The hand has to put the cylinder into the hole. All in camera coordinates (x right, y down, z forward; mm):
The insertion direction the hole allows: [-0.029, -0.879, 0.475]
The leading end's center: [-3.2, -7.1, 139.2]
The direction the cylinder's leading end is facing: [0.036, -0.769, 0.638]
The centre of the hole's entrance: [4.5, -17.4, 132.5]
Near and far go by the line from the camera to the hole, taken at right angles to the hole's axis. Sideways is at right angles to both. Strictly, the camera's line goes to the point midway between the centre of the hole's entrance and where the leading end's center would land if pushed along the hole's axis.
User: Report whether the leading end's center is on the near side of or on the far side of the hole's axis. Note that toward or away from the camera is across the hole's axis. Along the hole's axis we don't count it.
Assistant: Far side
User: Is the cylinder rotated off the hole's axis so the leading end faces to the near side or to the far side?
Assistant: Far side
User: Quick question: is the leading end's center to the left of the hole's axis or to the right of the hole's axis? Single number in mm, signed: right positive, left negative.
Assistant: -8.2
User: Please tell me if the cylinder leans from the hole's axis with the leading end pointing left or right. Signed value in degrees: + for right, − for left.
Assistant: 3
